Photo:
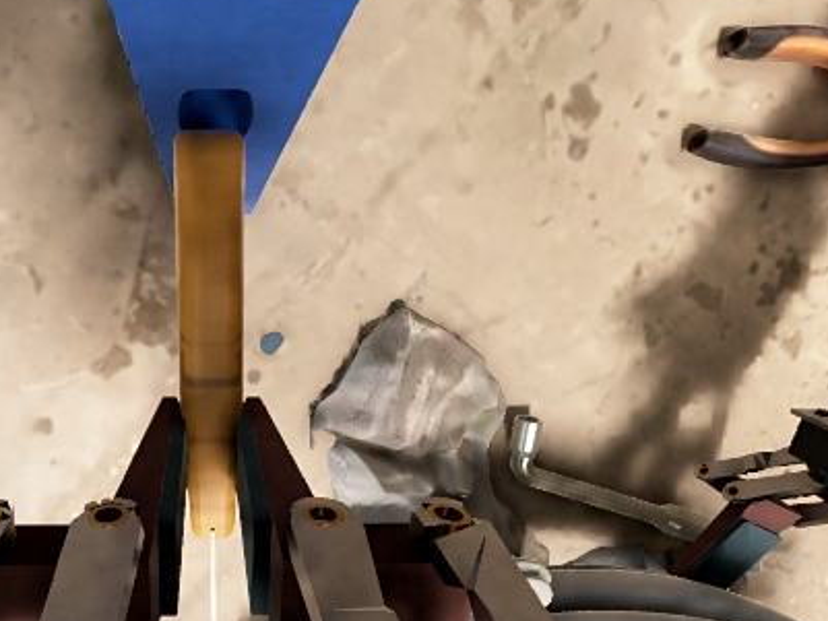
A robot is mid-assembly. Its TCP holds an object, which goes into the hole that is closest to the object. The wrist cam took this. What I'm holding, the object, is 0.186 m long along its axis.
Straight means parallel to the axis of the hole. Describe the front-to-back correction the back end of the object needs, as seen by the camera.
Leaning toward the camera
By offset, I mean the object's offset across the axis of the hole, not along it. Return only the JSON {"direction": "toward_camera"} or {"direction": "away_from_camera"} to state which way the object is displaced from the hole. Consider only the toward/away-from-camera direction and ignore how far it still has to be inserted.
{"direction": "toward_camera"}
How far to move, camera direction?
4 mm away from the camera.
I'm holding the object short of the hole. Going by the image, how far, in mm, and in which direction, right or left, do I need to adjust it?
2 mm, right
